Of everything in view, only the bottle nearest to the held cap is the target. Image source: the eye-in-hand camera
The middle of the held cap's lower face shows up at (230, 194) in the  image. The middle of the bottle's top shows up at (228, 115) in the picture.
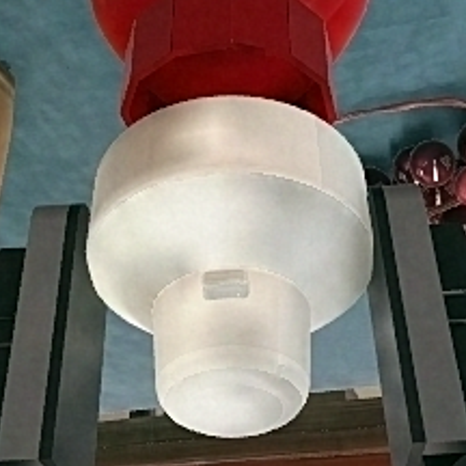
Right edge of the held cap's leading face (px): (363, 193)
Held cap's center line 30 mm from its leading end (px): (232, 365)
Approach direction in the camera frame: [0.01, -0.82, 0.57]
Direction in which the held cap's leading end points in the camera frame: [-0.01, -0.71, 0.70]
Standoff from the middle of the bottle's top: 15.3 mm
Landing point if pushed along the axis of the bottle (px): (230, 115)

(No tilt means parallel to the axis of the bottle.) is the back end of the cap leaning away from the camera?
no

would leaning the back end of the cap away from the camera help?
yes

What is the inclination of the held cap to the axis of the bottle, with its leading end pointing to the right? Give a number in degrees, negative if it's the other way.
-1
